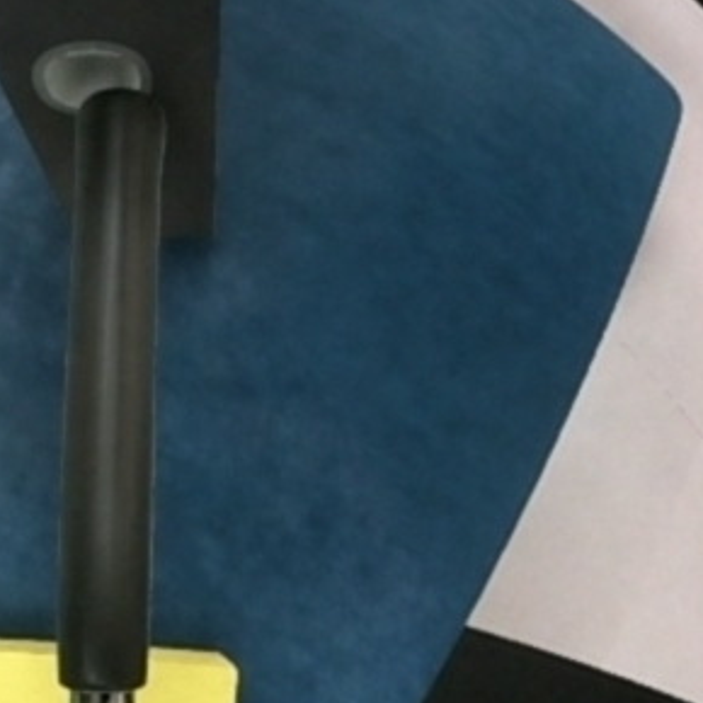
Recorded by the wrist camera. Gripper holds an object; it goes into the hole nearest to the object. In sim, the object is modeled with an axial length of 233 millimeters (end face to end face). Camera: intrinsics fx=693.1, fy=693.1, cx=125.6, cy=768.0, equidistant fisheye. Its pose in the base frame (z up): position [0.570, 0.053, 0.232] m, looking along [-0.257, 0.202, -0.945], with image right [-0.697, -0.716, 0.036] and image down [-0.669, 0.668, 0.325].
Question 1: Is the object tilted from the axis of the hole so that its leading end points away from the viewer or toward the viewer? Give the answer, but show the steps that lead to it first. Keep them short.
Leading end at [121, 115]
50 mm back along its center line: [113, 295]
If it were straight, that would be at [119, 304]
The difference has a component of 8.1 px toward the viewer
At about 1.57 px/mm, that's 8.1 / 1.57 = 5.2 mm
Its rear end leans asin(5.2 / 50) = 6° that way, so its leading end points away from the viewer
Answer: away

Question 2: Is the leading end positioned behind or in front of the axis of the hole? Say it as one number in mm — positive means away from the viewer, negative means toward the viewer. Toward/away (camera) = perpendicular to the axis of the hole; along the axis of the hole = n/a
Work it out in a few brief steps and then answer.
Leading end at [121, 115], hole at [92, 81]
Gap along the axis ≈ 5.4 mm
Pushed straight in, it lands at [121, 97]
Its miss has a component of 16.4 px away from the viewer
Scale that way ≈ 2.39 px/mm
Offset = 16.4 / 2.39 = 6.9 mm
Answer: 6.9

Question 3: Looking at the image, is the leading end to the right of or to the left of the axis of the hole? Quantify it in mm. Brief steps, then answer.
Leading end at [121, 115], hole at [92, 81]
Gap along the axis ≈ 5.4 mm
Pushed straight in, it lands at [121, 97]
Its miss has a component of 29.3 px to the right
Scale that way ≈ 4.67 px/mm
Offset = 29.3 / 4.67 = 6.3 mm
Answer: 6.3 mm right

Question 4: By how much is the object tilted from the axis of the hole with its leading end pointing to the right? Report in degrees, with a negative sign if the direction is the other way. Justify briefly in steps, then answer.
Leading end at [121, 115]
50 mm back along its center line: [113, 295]
If it were straight, that would be at [119, 304]
The difference has a component of 6.1 px to the left
At about 5.01 px/mm, that's 6.1 / 5.01 = 1.2 mm
Its rear end leans asin(1.2 / 50) = 1° that way, so its leading end points to the right
Answer: 1

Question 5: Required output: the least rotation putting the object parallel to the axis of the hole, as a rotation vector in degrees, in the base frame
[-4, -4, 1]

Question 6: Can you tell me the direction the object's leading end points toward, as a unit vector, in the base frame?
[0.69, -0.72, -0.10]

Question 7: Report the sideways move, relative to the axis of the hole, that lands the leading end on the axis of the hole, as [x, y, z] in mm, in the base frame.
[4.4, 4.5, 6.8]
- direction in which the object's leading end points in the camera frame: [0.03, -0.97, -0.23]
